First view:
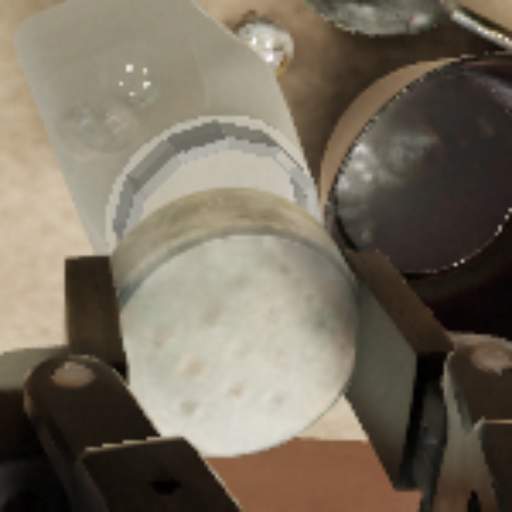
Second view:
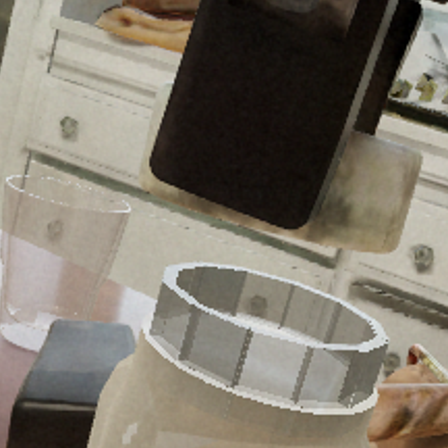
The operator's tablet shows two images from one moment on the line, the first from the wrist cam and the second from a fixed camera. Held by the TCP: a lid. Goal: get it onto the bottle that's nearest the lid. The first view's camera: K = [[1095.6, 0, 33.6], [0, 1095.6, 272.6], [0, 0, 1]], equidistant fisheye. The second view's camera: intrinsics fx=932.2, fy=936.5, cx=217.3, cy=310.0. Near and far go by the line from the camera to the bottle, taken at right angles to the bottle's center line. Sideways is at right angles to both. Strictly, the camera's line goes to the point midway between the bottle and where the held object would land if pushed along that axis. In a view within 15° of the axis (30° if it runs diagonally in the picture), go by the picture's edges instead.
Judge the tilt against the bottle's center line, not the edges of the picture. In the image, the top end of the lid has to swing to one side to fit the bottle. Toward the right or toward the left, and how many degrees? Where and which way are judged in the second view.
Toward the right, 2°

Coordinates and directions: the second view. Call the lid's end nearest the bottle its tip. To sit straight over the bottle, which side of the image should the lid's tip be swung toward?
Left

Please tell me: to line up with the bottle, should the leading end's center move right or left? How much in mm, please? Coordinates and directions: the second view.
Right, 5.1 mm

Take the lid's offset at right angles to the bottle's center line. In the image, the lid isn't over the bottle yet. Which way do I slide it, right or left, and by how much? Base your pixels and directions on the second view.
Right, 5.1 mm
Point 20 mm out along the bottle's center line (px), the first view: [258, 291]
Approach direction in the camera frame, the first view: [-0.10, -0.44, 0.89]
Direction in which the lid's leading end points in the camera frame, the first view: [-0.02, -0.48, 0.88]
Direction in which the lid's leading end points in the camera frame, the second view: [-0.24, 0.95, 0.19]
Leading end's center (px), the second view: [264, 218]
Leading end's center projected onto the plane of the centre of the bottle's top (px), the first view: [203, 269]
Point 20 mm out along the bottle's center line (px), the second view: [314, 173]
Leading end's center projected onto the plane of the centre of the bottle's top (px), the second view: [245, 286]
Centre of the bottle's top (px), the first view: [225, 237]
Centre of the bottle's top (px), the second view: [275, 302]
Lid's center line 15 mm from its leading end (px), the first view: [236, 349]

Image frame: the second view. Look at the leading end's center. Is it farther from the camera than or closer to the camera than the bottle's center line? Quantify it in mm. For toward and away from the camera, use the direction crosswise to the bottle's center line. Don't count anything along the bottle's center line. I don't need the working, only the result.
Farther, 4.3 mm

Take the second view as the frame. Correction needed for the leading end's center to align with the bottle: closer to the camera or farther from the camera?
Closer
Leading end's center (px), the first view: [220, 299]

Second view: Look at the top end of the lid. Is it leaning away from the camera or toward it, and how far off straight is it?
Away from the camera, 5 degrees

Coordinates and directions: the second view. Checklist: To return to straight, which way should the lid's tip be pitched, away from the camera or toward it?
The tip should be pitched 5° away from the camera.
